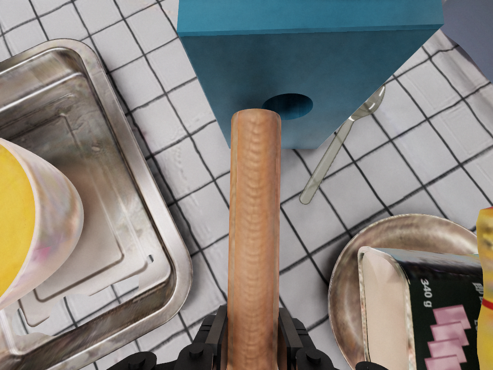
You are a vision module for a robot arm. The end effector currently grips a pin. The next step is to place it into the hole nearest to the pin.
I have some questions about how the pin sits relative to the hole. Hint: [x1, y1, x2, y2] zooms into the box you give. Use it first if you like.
[90, 70, 390, 370]
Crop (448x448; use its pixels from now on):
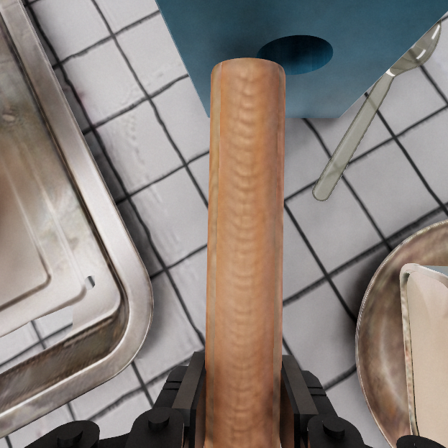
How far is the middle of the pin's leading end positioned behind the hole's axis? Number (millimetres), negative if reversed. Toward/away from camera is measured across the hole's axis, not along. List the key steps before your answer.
Leading end at (248, 69), hole at (293, 57)
Gap along the axis ≈ 5.7 mm
Pushed straight in, it lands at (248, 54)
Its miss has a component of 5.5 px toward the viewer
Scale that way ≈ 1.53 px/mm
Offset = 5.5 / 1.53 = 3.6 mm
Final answer: -3.6
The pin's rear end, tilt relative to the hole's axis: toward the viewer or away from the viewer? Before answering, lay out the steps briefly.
If it were straight, the pin would be seen about 63° from end-on
It's seen about 70° from end-on
Its rear end leans 70 - 63 = 7° away from the viewer, so its leading end points toward the viewer
Final answer: Away
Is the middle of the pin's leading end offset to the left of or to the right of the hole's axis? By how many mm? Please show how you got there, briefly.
Leading end at (248, 69), hole at (293, 57)
Gap along the axis ≈ 5.7 mm
Pushed straight in, it lands at (248, 54)
Its miss has a component of 45.6 px to the left
Scale that way ≈ 2.87 px/mm
Offset = 45.6 / 2.87 = 15.9 mm
Final answer: 15.9 mm left
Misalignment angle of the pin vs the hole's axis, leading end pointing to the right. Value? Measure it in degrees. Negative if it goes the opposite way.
+1
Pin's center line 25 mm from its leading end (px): (246, 142)
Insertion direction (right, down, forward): [0.02, -0.99, 0.13]
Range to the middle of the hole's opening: 10.8 cm
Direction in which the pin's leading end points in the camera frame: [0.02, -1.00, -0.01]
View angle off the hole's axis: 61°
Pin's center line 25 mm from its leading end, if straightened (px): (247, 140)
